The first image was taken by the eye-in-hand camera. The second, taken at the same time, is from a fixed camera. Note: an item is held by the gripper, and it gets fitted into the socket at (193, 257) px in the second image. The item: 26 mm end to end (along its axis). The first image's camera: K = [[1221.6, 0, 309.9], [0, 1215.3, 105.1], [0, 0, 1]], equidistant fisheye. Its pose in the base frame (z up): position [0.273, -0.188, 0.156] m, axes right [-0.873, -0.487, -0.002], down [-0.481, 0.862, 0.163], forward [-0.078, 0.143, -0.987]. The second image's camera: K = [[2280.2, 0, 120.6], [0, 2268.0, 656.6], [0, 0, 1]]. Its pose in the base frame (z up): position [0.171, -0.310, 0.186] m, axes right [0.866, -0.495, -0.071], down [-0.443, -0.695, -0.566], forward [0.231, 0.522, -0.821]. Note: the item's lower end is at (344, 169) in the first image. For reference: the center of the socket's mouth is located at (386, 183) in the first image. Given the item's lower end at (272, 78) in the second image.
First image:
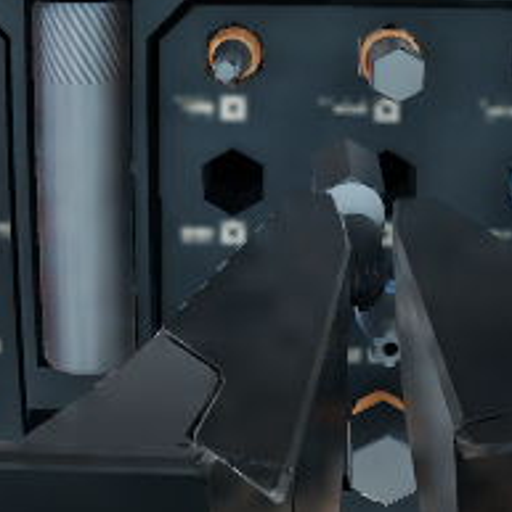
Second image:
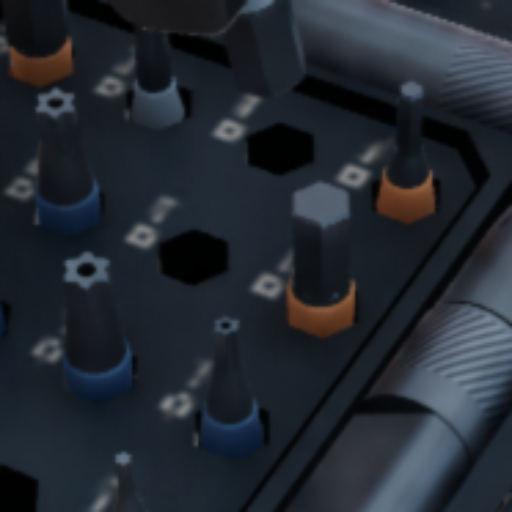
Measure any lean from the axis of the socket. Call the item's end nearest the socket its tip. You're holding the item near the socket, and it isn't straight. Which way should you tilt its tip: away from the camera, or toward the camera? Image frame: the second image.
away

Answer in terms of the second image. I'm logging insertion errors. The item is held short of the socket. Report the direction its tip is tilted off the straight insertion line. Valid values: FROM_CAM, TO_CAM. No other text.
TO_CAM

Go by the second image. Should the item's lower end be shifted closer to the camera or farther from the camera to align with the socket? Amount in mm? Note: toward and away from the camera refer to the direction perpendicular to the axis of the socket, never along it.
Closer, 1.4 mm

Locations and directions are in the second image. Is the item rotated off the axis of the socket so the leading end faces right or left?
Right

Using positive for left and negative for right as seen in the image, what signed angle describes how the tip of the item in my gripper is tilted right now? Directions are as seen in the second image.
-11°

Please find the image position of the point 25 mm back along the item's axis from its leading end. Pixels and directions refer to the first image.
(362, 297)

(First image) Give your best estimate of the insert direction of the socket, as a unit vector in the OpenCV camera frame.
[0.00, -0.16, 0.99]

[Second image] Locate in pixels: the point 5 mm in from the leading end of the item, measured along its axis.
(261, 35)

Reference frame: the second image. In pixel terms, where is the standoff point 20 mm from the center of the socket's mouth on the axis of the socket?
(183, 108)

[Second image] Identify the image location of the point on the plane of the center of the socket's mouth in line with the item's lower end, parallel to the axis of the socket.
(276, 243)

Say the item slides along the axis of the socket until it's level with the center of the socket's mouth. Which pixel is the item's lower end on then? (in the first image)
(339, 128)
